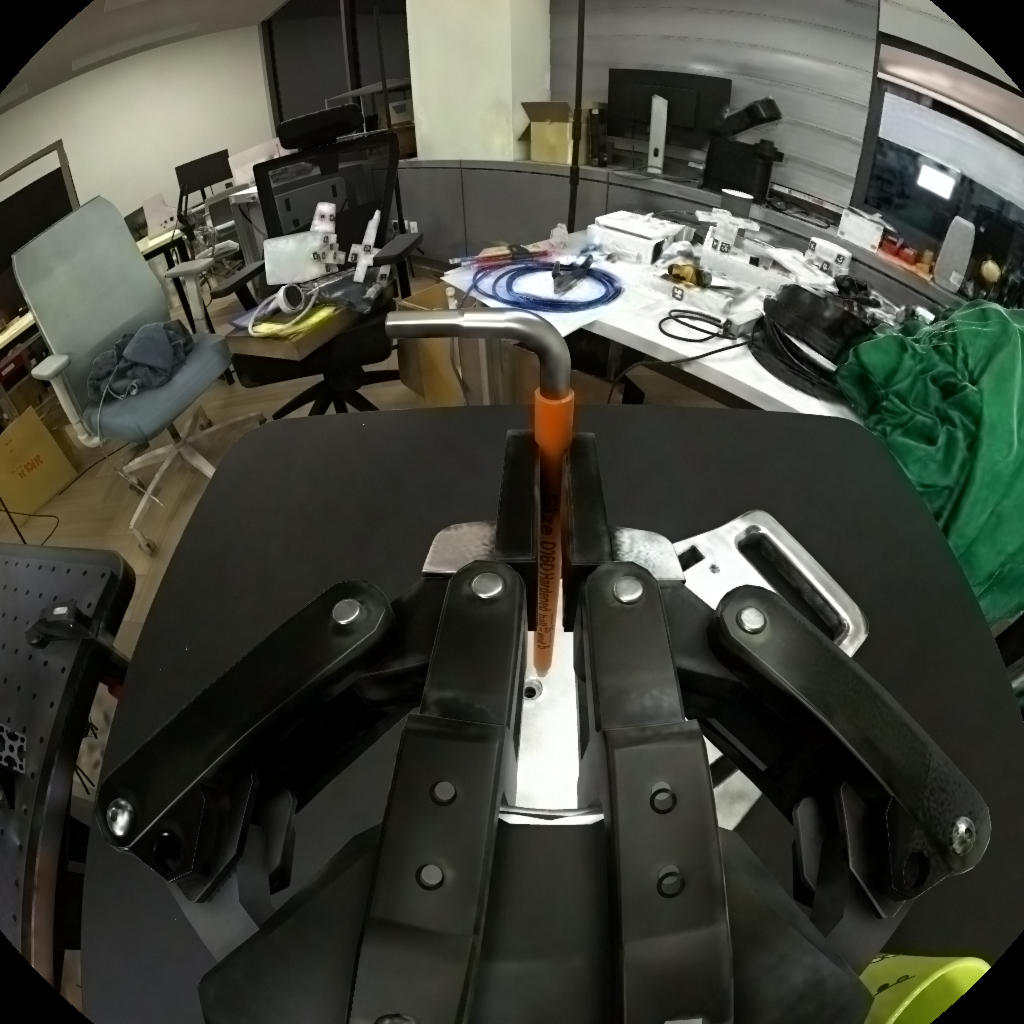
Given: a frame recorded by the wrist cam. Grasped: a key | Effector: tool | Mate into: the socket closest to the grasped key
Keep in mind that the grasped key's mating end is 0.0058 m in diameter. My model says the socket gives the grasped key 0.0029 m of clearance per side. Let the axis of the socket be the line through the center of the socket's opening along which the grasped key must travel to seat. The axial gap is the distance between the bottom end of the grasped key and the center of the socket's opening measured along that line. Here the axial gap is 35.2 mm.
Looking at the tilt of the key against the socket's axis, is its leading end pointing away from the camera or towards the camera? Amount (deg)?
1° towards
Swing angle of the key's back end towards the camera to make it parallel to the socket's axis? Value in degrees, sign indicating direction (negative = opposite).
1
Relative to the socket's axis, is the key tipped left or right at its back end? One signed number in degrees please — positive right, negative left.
-1
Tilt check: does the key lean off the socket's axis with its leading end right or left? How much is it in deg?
1° right
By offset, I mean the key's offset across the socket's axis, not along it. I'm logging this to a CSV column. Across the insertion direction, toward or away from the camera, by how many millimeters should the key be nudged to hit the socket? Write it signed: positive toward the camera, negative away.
-4
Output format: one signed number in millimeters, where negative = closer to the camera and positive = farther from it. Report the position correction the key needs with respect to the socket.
4
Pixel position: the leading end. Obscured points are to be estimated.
(541, 673)
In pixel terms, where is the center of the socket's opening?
(530, 688)
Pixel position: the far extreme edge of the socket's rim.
(530, 677)
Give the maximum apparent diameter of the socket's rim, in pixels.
23
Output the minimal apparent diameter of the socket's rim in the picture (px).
21
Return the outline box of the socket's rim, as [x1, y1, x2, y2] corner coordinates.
[518, 677, 541, 699]
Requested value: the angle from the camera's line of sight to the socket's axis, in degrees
19
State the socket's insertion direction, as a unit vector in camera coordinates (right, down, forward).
[0.02, 0.66, 0.75]
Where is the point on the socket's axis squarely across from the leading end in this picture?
(531, 663)
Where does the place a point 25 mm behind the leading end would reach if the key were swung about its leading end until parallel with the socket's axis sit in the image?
(544, 650)
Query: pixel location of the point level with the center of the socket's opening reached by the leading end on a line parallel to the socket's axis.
(539, 697)
